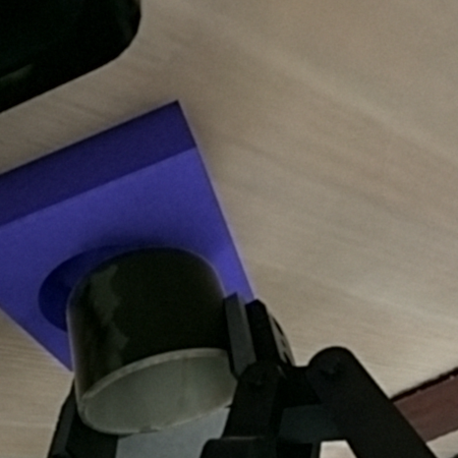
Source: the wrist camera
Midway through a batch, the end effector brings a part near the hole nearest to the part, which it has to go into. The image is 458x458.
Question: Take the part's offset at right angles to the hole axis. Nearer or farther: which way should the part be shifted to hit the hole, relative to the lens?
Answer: Farther

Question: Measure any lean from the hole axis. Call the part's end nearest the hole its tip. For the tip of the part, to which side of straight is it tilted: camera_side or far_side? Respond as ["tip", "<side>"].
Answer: ["tip", "camera_side"]

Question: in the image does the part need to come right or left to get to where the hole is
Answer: left

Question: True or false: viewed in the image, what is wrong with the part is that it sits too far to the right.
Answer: True

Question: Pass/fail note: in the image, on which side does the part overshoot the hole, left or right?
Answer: Right

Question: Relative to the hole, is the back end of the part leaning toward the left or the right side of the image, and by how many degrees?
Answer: Toward the right side, 2 degrees

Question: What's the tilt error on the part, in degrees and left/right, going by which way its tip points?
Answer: 2° left

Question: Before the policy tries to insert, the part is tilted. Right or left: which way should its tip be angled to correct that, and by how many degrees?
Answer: Right, 2 degrees
